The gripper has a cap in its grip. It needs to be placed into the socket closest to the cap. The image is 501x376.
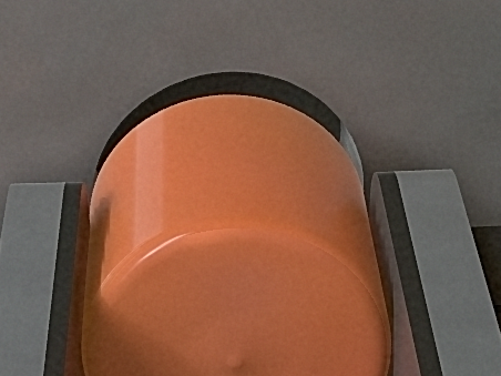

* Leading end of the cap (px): (226, 219)
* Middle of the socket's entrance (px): (227, 197)
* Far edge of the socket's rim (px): (248, 310)
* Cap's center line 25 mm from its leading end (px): (235, 362)
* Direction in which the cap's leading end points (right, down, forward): [0.07, -0.48, 0.88]
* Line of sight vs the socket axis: 28 degrees
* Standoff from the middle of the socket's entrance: 0.0079 m
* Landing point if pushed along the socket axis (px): (219, 183)
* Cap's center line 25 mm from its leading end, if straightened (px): (252, 360)
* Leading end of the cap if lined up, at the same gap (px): (234, 233)
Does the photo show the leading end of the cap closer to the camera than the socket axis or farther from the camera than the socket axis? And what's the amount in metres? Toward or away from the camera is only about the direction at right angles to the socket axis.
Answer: Closer, 0.0018 m
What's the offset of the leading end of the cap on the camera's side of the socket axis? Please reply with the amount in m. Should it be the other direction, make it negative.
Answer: 0.0018
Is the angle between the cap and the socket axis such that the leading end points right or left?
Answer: Right
